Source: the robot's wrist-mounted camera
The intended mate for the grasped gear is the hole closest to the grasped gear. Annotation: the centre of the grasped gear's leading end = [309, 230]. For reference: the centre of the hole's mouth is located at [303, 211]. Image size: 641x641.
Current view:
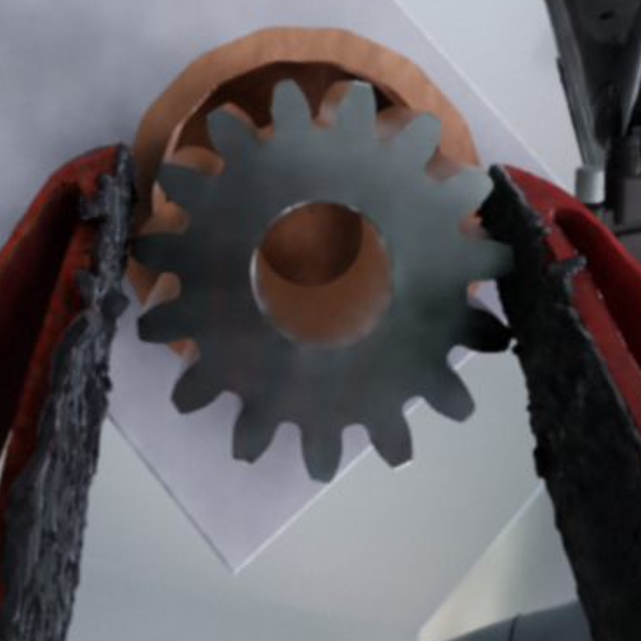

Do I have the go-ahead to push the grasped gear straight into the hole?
Not yet. Shift the grasped gear 0.7 mm left and 2.3 mm up in the image. Then push it straight in.
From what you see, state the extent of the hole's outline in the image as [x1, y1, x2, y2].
[153, 60, 454, 368]
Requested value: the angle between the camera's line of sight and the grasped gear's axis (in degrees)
11
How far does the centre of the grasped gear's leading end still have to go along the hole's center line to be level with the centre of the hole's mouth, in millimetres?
Hard to tell from nearly end-on: probably 0 to 8 mm. A side view would help.
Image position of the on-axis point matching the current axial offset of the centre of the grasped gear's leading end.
[303, 213]
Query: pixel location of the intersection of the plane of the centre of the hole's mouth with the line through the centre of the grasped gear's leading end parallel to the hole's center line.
[308, 227]
